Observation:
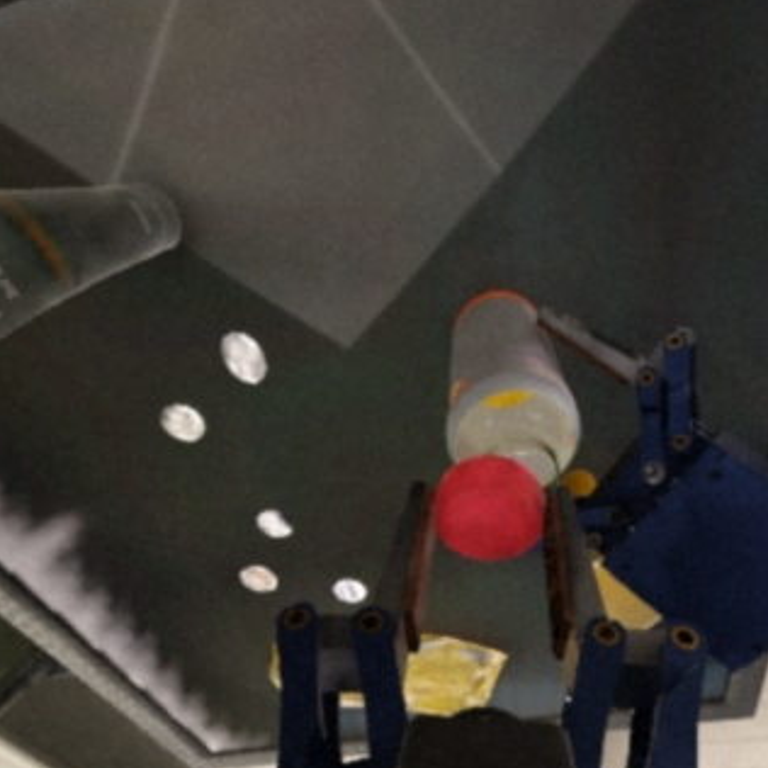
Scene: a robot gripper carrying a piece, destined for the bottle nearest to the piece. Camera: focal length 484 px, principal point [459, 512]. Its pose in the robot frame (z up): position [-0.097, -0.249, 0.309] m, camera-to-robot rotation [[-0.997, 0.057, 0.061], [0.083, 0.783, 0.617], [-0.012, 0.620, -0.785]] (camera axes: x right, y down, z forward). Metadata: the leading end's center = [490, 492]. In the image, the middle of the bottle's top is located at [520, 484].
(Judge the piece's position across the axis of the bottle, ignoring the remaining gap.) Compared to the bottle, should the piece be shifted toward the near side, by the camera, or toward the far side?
Toward the far side, 5 mm.

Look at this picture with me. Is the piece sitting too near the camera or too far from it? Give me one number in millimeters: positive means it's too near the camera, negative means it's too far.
+5 mm

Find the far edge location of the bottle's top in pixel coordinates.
[522, 514]

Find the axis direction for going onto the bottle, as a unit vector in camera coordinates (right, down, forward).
[0.01, -0.62, 0.78]

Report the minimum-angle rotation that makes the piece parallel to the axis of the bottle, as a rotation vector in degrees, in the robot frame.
[9, -4, 0]

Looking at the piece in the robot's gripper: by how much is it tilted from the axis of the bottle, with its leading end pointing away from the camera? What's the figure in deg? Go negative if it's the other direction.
-9

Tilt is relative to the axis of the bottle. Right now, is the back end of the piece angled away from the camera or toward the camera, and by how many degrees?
Away from the camera, 9 degrees

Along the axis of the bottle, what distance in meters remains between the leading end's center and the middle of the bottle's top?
0.010 m

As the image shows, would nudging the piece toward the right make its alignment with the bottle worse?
No

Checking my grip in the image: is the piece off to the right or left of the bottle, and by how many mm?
Left, 12 mm

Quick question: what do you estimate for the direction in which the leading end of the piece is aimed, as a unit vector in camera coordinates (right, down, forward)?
[0.06, -0.73, 0.68]

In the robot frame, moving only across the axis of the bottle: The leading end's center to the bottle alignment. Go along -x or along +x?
-x

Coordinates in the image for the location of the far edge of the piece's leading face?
[495, 525]

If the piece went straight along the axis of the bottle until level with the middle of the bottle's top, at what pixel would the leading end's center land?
[489, 476]
